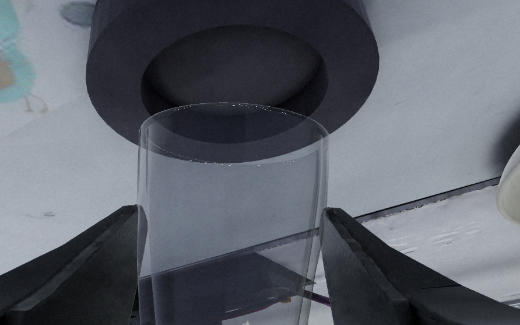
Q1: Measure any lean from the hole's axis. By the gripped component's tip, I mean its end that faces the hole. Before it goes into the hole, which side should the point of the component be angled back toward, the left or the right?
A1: It should be angled back toward the left.
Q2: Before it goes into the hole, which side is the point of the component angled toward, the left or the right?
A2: It's angled toward the right.
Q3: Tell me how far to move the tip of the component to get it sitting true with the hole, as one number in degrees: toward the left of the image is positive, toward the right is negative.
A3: 7°
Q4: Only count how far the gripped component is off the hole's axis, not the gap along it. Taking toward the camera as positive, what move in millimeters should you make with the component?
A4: 0.9 mm
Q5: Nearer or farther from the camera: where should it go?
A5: nearer
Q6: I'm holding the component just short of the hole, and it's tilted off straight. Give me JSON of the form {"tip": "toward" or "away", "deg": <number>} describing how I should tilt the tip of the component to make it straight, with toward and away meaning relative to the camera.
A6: {"tip": "away", "deg": 13}
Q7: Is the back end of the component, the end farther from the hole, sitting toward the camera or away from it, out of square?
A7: Away from it
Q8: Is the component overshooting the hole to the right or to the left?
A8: left
